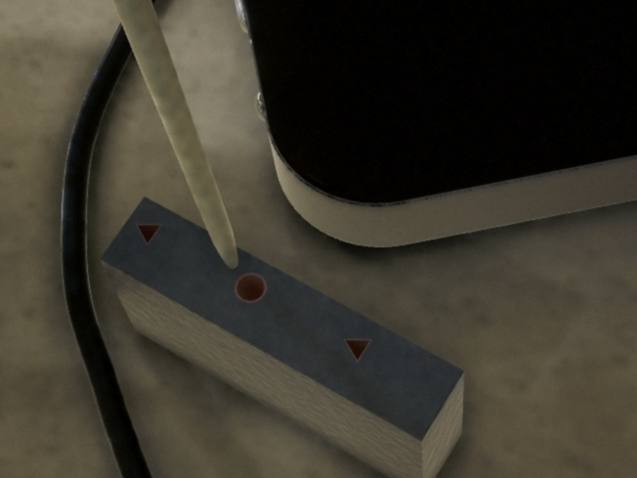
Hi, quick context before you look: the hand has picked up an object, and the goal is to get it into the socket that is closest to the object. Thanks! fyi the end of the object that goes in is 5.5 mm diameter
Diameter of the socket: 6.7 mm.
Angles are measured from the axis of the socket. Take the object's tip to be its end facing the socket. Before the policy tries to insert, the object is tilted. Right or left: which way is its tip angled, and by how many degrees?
Right, 2 degrees

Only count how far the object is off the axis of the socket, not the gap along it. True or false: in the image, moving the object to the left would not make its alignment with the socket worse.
False

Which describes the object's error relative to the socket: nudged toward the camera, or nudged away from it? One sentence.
It's nudged away from the camera.
